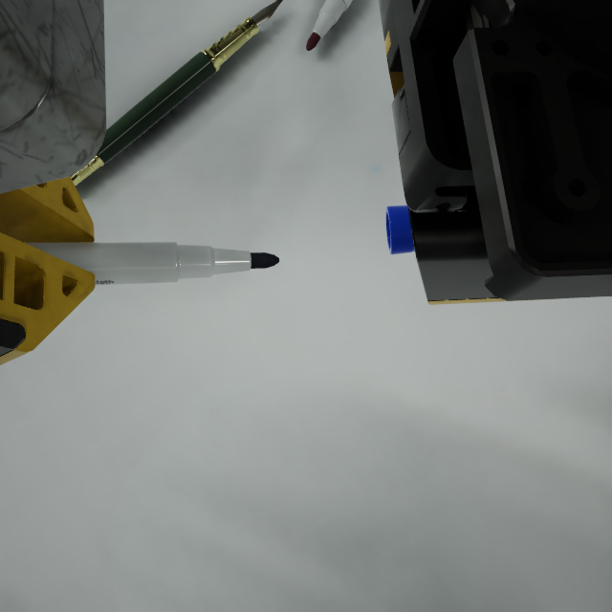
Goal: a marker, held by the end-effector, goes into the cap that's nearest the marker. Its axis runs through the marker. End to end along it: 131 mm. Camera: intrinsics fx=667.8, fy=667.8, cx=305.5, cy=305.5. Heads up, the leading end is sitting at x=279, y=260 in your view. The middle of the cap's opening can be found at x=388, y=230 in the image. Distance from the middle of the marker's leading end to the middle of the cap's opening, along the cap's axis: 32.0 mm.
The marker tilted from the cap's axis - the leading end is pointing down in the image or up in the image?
Down
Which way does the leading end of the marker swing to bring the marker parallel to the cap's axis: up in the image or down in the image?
Up
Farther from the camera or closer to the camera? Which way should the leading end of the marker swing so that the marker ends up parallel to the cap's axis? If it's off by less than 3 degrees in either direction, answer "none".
Closer
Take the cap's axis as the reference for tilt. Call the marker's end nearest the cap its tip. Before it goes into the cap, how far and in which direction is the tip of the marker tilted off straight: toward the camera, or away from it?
15° away from the camera
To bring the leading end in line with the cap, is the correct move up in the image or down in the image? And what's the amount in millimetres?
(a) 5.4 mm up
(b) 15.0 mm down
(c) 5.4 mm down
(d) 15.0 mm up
a
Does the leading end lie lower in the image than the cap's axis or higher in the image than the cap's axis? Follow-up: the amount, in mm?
5.4 mm lower
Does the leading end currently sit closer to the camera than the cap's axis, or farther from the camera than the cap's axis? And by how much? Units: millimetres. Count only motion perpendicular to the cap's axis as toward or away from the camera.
Can't tell exactly from this view: probably between 10.0 mm closer and 4.0 mm farther. A closer look or another angle would help.
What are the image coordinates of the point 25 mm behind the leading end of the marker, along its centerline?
x=191, y=261
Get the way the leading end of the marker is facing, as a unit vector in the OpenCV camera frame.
[0.97, -0.04, 0.22]
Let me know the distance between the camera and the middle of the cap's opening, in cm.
19.4 cm
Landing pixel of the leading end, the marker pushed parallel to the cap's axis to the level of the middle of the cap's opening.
x=389, y=249
